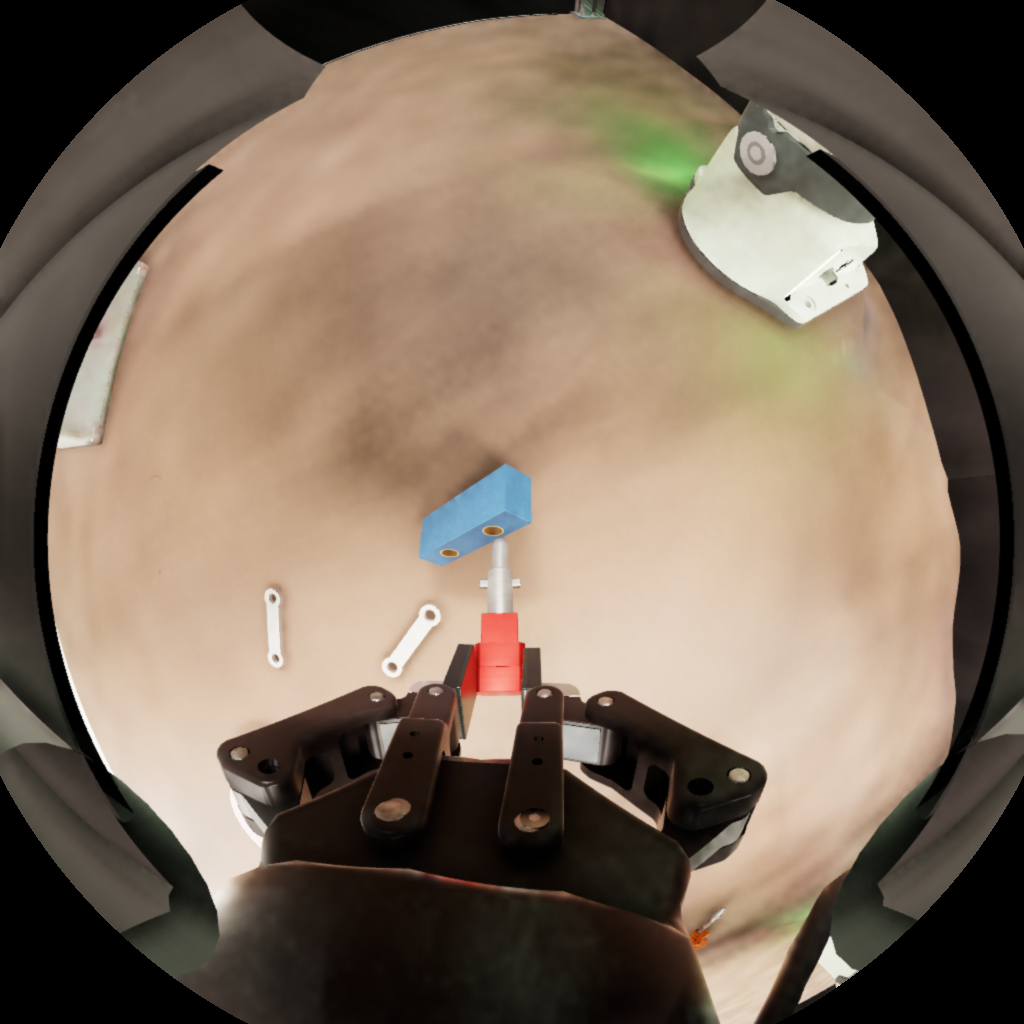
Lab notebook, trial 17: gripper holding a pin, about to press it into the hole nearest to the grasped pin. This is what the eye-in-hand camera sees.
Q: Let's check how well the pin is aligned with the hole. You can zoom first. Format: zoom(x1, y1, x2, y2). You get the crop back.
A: zoom(460, 500, 560, 600)
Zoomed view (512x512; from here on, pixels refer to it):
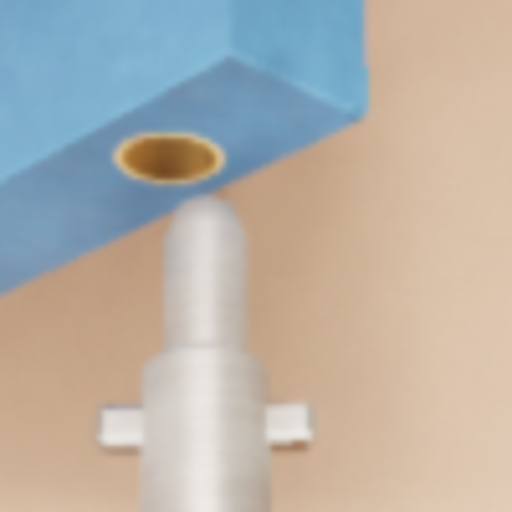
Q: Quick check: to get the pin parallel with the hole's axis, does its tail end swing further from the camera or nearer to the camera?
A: further
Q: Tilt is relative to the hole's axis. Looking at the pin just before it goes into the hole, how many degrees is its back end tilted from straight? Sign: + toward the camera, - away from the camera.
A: +5°
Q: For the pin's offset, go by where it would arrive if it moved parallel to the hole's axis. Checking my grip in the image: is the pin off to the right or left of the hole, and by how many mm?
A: Right, 4 mm
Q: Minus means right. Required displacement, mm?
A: 4 mm
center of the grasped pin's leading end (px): (206, 208)
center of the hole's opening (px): (169, 158)
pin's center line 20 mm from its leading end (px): (205, 391)
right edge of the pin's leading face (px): (239, 209)
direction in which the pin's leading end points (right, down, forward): [-0.01, -0.82, 0.57]
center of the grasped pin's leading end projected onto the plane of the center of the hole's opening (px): (206, 161)
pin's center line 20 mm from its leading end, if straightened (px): (202, 398)
